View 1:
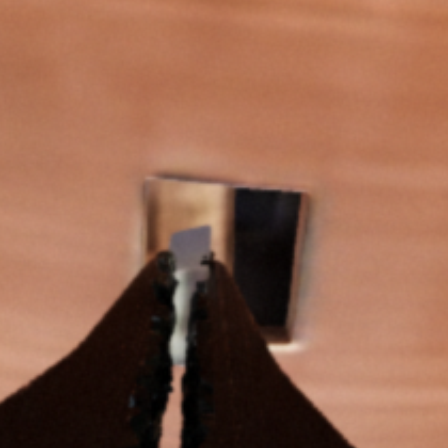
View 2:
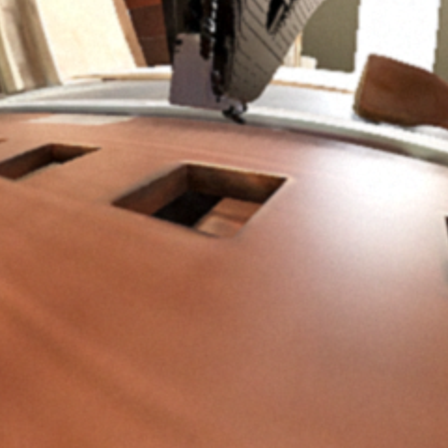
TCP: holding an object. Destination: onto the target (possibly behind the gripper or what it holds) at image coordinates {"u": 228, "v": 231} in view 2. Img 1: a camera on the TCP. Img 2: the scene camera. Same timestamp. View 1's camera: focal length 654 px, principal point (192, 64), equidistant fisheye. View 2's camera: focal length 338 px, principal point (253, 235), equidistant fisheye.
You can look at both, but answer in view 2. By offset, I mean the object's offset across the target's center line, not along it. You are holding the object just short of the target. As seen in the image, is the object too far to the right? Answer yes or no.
No

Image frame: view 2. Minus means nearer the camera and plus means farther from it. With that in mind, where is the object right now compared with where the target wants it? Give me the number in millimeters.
-6.6 mm

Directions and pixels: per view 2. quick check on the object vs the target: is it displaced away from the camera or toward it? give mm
toward the camera, 6.6 mm

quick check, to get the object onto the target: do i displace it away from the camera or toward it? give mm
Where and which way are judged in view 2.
away from the camera, 6.6 mm

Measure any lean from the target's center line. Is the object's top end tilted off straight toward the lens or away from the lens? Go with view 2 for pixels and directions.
Away from the lens, 10 degrees.

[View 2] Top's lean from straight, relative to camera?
10° away from the camera.

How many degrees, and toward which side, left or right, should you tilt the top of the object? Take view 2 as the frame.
6 degrees, left

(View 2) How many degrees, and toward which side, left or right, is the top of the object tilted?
6 degrees, right
